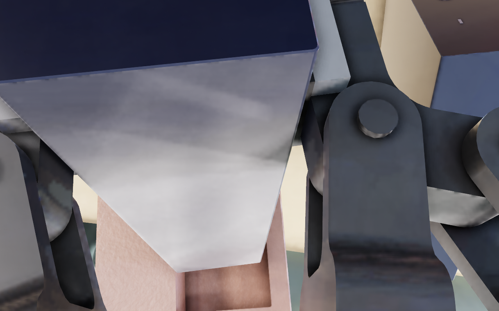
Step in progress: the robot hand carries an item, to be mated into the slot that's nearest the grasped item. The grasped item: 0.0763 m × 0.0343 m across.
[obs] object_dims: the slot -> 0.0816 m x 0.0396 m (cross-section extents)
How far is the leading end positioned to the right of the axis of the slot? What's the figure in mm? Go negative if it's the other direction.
-3.0

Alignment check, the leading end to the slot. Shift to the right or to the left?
Right

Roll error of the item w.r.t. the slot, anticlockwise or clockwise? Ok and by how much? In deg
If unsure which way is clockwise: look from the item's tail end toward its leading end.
Anticlockwise, 3 degrees

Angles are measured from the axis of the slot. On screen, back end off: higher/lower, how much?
Higher, 3°

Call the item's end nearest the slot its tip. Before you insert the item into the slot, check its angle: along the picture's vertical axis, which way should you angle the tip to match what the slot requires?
Up

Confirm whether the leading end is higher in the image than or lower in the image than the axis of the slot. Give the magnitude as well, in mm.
Higher, 13.4 mm

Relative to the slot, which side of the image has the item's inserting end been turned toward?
Left

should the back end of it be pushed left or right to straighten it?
left

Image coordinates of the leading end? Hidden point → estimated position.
[209, 178]

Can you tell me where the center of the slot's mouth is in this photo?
[218, 212]

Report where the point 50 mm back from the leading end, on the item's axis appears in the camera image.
[200, 132]

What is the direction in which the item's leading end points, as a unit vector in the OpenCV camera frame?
[-0.01, 0.37, 0.93]

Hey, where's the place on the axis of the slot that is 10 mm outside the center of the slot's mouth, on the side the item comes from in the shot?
[215, 207]

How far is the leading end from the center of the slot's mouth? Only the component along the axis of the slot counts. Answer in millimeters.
Can't tell exactly from nearly end-on: about 5 to 28 mm. A look from the side would help.

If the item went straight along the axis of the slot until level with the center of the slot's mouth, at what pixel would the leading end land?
[212, 183]
